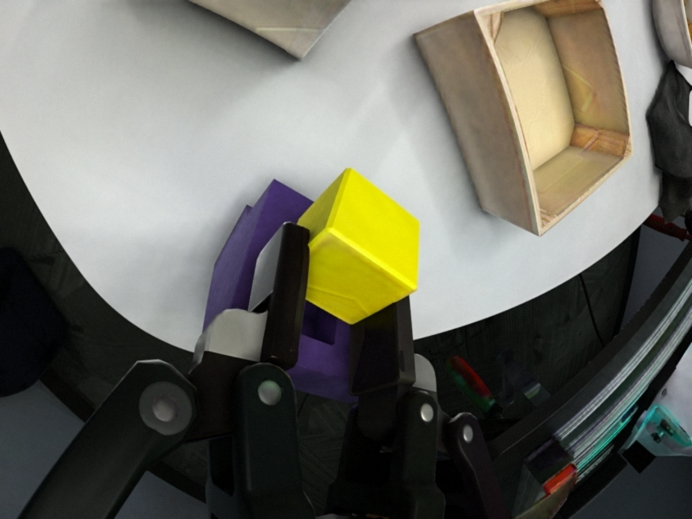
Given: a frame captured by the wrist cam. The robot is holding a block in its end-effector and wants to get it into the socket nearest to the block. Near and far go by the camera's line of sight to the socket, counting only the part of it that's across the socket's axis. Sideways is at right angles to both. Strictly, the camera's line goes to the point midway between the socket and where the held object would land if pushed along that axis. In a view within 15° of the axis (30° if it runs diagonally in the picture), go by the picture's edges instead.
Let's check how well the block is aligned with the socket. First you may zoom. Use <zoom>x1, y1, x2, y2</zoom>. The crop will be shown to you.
<zoom>210, 160, 430, 380</zoom>
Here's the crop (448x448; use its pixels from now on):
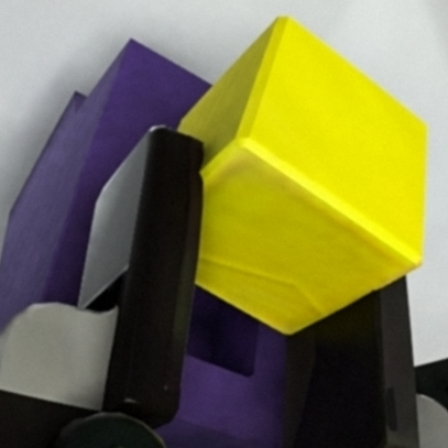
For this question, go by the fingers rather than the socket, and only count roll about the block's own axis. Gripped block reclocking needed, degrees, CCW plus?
+12°
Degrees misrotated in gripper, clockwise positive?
+12°
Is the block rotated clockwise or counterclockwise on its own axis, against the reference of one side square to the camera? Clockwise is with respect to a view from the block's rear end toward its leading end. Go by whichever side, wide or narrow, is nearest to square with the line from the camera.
counterclockwise
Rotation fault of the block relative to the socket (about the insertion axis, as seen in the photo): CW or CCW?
CW
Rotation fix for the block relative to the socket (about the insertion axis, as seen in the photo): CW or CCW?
CCW
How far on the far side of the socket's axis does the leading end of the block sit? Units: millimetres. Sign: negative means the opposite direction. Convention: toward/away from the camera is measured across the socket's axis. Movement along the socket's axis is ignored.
2.1
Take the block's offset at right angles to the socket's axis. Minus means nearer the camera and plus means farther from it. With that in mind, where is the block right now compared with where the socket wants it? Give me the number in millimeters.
+2.1 mm
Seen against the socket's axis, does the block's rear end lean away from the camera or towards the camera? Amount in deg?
0 degrees
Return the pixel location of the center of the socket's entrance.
[188, 275]
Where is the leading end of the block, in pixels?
[231, 226]
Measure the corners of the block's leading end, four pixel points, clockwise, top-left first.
[179, 120], [314, 211], [288, 339], [125, 246]
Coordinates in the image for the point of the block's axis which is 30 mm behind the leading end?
[355, 131]
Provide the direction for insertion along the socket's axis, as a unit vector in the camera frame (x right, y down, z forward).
[-0.60, 0.45, 0.66]
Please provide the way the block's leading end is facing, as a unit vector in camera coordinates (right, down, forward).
[-0.60, 0.45, 0.66]
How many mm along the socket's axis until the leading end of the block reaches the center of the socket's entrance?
14.0 mm
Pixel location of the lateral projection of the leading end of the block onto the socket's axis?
[232, 243]
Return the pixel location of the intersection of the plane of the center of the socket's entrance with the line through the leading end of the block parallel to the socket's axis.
[188, 259]
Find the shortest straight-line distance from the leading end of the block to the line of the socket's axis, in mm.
3.0 mm
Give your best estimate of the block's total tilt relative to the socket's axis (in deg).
0 degrees
